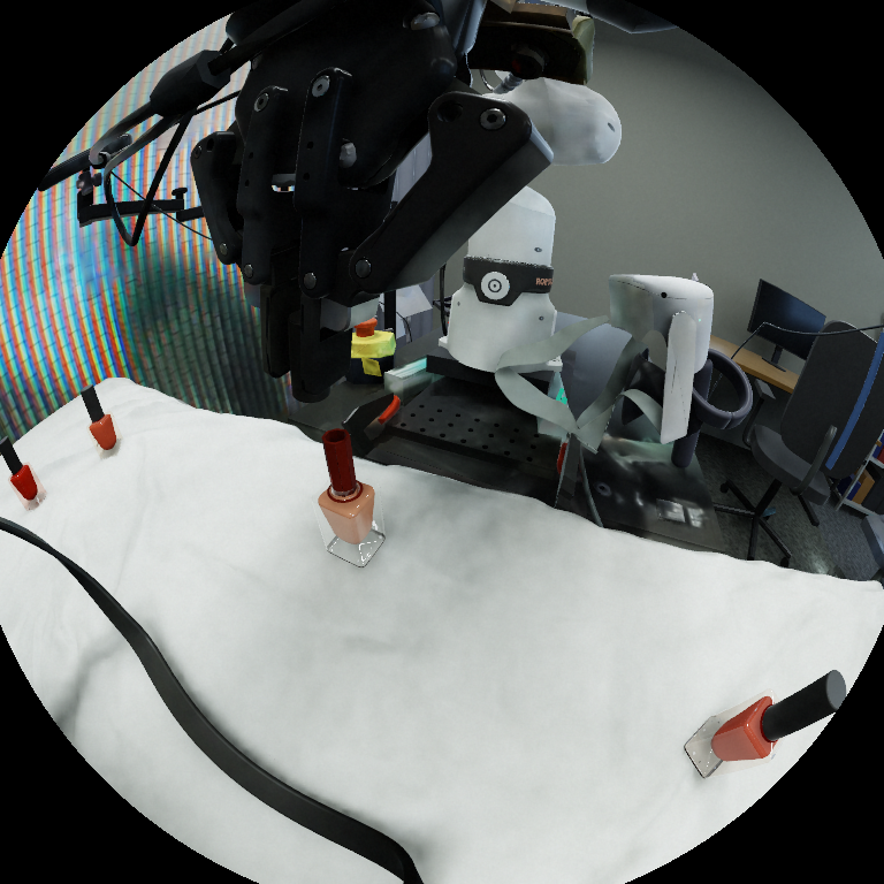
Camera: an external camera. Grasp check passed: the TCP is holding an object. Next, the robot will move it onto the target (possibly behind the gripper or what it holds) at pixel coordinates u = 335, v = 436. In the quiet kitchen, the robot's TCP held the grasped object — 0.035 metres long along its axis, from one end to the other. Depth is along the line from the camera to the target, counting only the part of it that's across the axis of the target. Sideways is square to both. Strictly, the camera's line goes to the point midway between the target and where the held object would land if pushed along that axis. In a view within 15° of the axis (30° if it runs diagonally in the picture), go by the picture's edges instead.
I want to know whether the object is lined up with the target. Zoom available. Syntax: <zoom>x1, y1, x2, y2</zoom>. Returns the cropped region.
<zoom>280, 350, 400, 470</zoom>
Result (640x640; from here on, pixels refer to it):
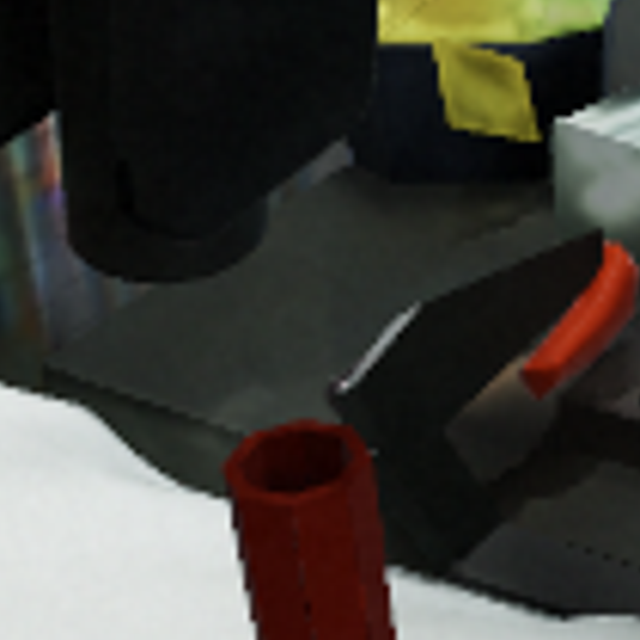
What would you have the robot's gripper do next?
Swing the object's tail end 6° to the left and 10° further from the camera, pivoting on its lower end. Shift the object 8 mm to the right and 8 mm nearer to the camera. Then slide it straight on.
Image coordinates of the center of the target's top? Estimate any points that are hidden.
(296, 460)
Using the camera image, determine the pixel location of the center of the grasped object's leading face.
(167, 223)
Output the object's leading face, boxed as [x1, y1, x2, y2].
[65, 165, 269, 286]
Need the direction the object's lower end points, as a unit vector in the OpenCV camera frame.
[-0.20, 0.72, 0.66]
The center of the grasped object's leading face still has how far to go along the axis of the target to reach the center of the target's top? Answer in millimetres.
19 mm
